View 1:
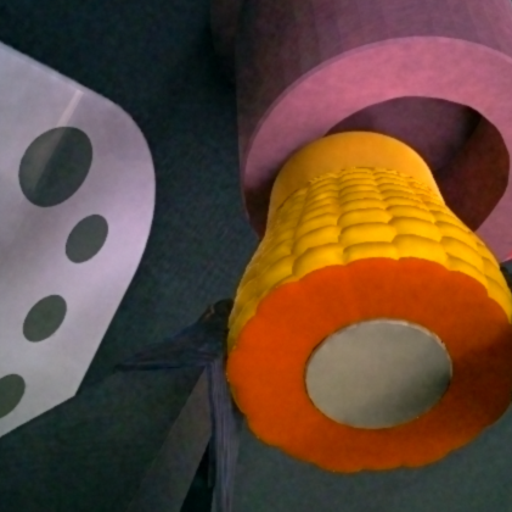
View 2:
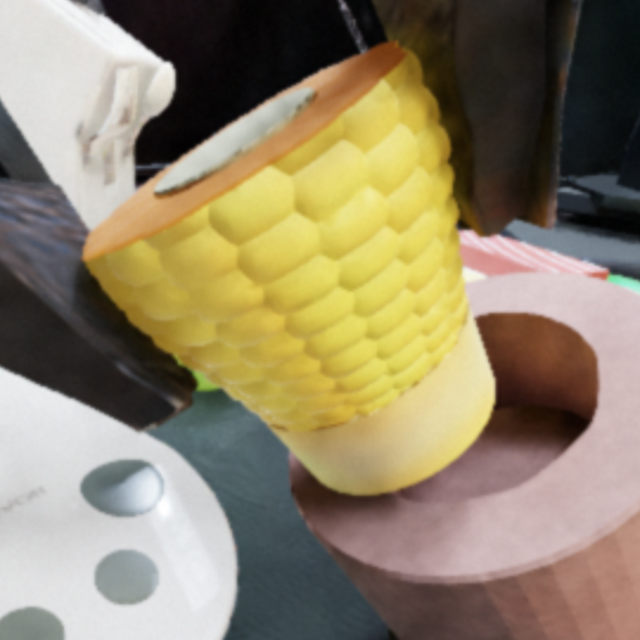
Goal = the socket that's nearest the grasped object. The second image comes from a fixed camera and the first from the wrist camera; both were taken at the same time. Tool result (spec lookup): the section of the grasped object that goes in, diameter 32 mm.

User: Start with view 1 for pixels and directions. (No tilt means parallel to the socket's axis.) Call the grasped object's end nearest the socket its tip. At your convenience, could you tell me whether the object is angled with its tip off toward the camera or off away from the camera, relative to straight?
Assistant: Away
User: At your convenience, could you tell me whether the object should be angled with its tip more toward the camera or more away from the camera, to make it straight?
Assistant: Toward
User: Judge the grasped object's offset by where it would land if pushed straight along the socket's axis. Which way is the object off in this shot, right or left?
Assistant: It's off to the left.
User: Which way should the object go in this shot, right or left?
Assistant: It should go right.
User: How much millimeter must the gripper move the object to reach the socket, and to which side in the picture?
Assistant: 9 mm to the right
